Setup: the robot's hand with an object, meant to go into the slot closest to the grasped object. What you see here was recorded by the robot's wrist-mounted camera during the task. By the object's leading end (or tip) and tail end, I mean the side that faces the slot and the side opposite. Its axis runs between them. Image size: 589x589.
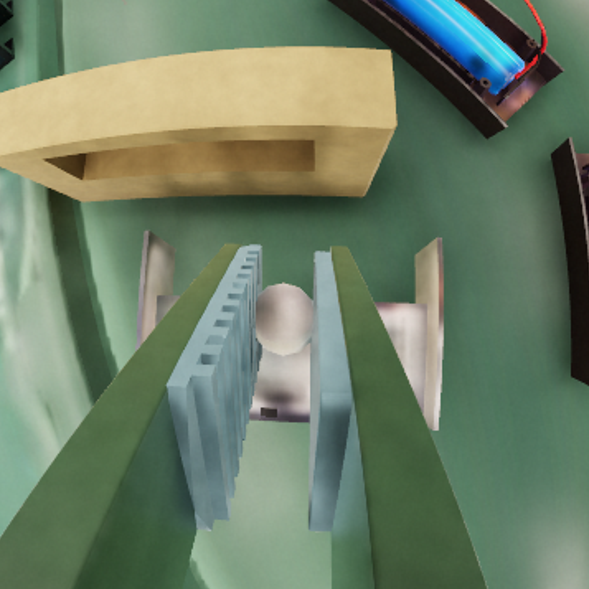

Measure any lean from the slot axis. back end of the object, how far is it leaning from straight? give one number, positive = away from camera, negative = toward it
-5°
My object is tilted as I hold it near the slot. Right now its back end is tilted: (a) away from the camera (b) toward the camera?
b
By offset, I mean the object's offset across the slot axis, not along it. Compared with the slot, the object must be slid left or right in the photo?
Left
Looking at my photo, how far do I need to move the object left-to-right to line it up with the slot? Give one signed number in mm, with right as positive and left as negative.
-30.6 mm
